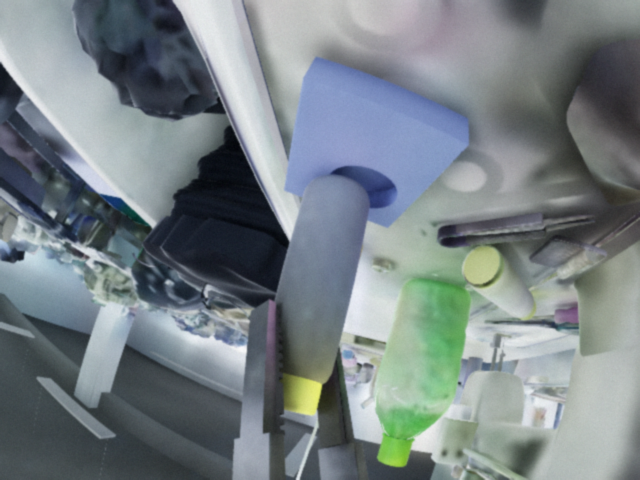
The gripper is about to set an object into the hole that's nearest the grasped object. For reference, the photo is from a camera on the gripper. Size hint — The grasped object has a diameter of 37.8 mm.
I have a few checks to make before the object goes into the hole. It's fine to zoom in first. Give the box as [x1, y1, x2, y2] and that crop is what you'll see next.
[140, 40, 490, 390]
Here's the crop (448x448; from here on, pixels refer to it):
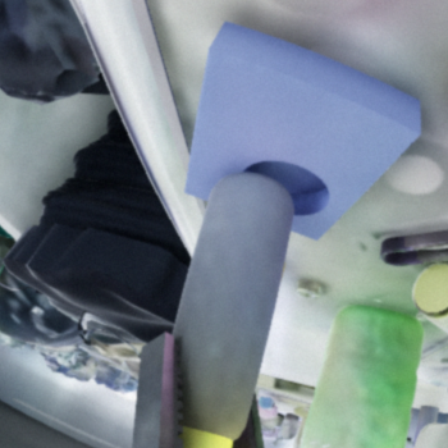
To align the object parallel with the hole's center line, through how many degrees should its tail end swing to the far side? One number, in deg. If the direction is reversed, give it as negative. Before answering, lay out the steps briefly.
If it were straight, the object would be seen about 59° from end-on
It's seen about 50° from end-on
Its tail end leans 59 - 50 = 9° to the near side, so its leading end points to the far side
So: 9
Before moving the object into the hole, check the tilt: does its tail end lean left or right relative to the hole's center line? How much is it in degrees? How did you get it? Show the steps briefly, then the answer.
Leading end at [253, 199]
50 mm back along its center line: [228, 299]
If it were straight, that would be at [220, 304]
The difference has a component of 7.5 px right
At about 2.58 px/mm, that's 7.5 / 2.58 = 2.9 mm
Its tail end leans asin(2.9 / 50) = 3° that way, so its leading end points left
So: right, 3 degrees
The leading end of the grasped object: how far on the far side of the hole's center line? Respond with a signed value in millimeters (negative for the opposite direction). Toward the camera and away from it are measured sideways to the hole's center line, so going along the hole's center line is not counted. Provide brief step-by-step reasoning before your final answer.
Leading end at [253, 199], hole at [284, 190]
Gap along the axis ≈ 4.9 mm
Pushed straight in, it lands at [255, 191]
Its miss has a component of 8.5 px to the far side
Scale that way ≈ 1.22 px/mm
Offset = 8.5 / 1.22 = 7.0 mm
So: 7.0
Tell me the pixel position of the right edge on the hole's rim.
[328, 204]
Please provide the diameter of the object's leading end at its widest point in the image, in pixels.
81 px
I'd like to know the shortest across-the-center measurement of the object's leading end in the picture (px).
52 px
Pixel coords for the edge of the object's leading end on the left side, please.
[213, 190]
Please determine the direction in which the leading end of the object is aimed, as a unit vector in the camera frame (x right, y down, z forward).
[0.21, -0.83, 0.52]
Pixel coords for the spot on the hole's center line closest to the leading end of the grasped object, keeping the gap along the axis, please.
[281, 199]
